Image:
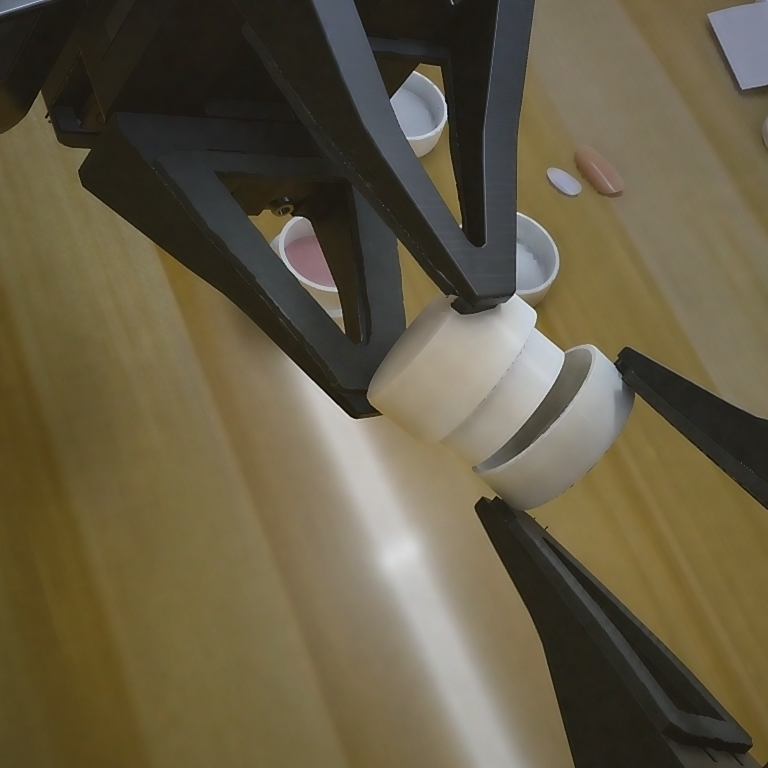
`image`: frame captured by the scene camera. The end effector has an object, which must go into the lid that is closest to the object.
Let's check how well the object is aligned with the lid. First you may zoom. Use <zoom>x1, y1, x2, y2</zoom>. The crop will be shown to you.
<zoom>440, 290, 690, 540</zoom>
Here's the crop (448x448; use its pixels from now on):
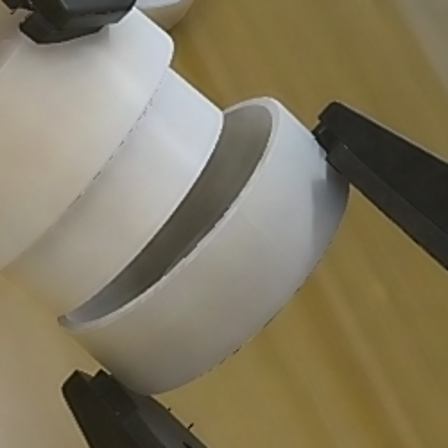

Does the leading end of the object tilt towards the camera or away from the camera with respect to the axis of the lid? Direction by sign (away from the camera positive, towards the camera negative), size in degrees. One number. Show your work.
If it were straight, the object would be seen about 73° from end-on
It's seen about 77° from end-on
Its back end leans 77 - 73 = 4° away from the camera, so its leading end points towards the camera
So: -4

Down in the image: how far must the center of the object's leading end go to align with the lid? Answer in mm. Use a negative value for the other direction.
-2.4

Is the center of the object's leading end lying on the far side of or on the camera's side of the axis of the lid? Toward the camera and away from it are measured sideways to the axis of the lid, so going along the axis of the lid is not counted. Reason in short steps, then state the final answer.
Leading end at (133, 212), lid at (165, 212)
Gap along the axis ≈ 1.8 mm
Pushed straight in, it lands at (144, 223)
Its miss has a component of 8.0 px away from the camera
Scale that way ≈ 2.74 px/mm
Offset = 8.0 / 2.74 = 2.9 mm
So: Far side

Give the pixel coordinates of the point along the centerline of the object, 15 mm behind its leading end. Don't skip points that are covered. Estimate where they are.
(27, 125)

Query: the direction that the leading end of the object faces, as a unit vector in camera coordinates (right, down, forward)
[0.77, 0.63, 0.14]

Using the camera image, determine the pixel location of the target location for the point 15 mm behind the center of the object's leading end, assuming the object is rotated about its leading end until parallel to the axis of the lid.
(34, 120)
